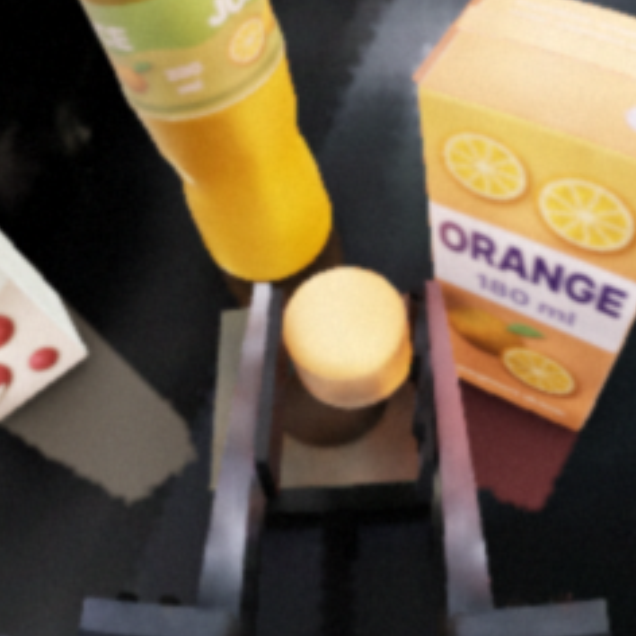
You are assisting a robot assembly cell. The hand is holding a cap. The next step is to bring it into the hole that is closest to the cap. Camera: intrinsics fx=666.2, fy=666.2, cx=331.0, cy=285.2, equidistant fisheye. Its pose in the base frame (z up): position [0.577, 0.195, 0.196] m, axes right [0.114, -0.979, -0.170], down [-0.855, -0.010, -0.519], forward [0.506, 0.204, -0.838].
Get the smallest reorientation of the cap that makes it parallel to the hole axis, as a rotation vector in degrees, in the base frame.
[-1, 3, 0]
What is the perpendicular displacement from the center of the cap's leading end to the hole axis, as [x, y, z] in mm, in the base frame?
[-5.9, 8.0, 0.0]
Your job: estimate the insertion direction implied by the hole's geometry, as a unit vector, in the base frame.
[0.00, 0.00, -1.00]
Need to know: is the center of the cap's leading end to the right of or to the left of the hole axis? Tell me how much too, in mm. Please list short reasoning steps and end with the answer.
Lower end at [353, 351], hole at [328, 389]
Gap along the axis ≈ 12.5 mm
Pushed straight in, it lands at [359, 370]
Its miss has a component of 35.3 px to the right
Scale that way ≈ 3.62 px/mm
Offset = 35.3 / 3.62 = 9.8 mm
Answer: right, 9.8 mm
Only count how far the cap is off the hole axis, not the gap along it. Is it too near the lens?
No
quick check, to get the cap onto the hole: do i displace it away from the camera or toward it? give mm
toward the camera, 1.9 mm
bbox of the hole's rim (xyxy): [269, 334, 389, 447]
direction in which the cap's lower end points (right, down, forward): [0.16, 0.47, 0.87]
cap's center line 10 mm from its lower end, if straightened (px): [347, 333]
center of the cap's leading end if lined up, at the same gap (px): [320, 371]
